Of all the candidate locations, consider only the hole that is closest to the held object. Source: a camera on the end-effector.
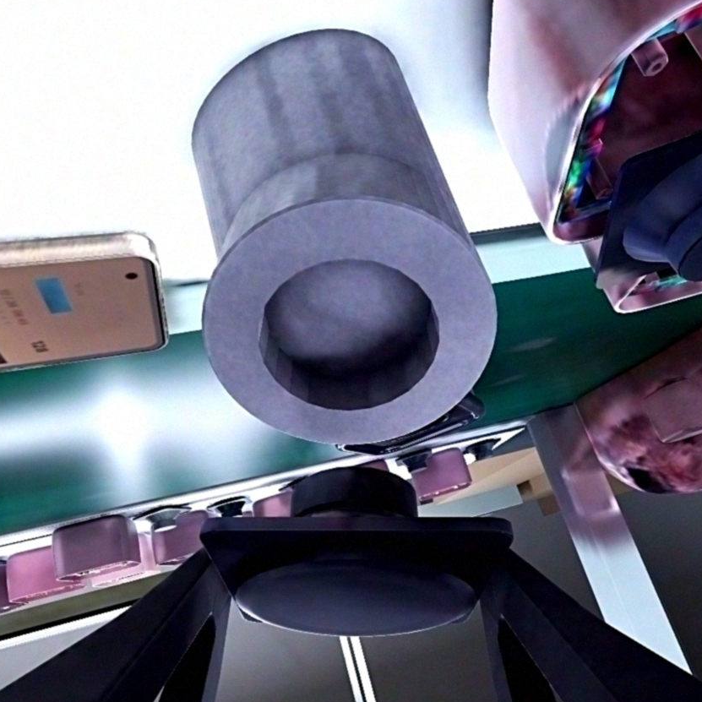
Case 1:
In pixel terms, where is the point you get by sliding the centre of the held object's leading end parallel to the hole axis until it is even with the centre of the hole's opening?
(350, 407)

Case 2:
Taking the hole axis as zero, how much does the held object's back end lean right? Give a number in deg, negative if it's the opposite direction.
-1

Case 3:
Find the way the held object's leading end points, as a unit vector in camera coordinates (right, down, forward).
[0.02, -0.79, 0.62]

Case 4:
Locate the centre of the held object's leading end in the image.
(353, 496)

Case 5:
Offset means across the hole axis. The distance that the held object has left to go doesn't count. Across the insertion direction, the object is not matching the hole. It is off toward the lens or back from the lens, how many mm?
Back from the lens, 21.0 mm.

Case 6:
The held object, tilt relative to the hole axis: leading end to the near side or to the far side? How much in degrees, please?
12 degrees to the near side

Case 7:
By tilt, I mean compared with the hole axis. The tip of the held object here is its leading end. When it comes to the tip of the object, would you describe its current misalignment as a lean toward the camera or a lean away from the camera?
Toward

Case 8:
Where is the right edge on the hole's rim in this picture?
(439, 339)

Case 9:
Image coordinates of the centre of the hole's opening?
(348, 342)

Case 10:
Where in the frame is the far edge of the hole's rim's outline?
(350, 410)

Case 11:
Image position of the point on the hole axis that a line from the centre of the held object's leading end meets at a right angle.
(351, 428)
